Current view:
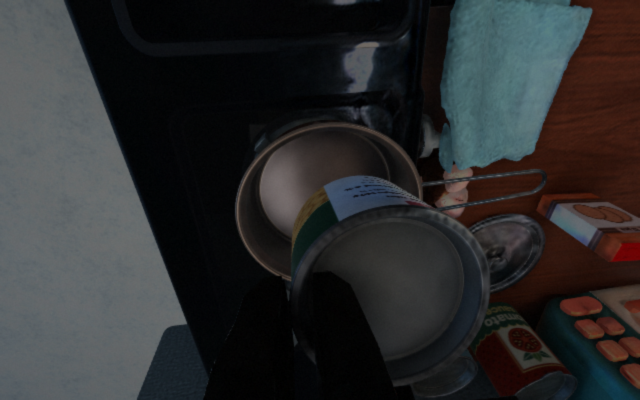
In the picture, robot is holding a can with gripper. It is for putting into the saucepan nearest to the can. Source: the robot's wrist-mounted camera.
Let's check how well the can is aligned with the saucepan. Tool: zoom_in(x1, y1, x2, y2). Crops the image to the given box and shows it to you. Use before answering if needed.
zoom_in(170, 70, 500, 400)
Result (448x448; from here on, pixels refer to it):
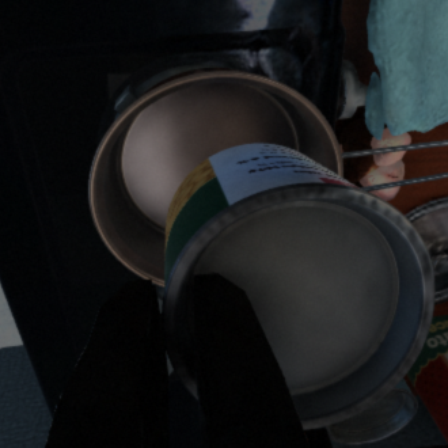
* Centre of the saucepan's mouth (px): [218, 197]
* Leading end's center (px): [255, 230]
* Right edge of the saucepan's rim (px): [334, 162]
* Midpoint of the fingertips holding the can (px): [178, 316]
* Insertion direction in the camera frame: [-0.10, -0.48, 0.87]
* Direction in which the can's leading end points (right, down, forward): [-0.08, -0.25, 0.96]
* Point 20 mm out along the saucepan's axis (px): [226, 228]
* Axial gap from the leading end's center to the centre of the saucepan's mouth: 11.8 mm
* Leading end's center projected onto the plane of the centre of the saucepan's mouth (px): [248, 212]
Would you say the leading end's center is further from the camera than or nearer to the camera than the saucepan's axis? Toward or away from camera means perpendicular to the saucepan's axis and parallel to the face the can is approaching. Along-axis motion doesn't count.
Further
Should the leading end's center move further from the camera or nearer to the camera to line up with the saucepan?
Nearer
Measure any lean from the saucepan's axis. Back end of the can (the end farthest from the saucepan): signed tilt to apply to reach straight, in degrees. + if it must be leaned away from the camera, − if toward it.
14°
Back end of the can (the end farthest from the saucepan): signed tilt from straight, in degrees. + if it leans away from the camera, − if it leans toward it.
-14°
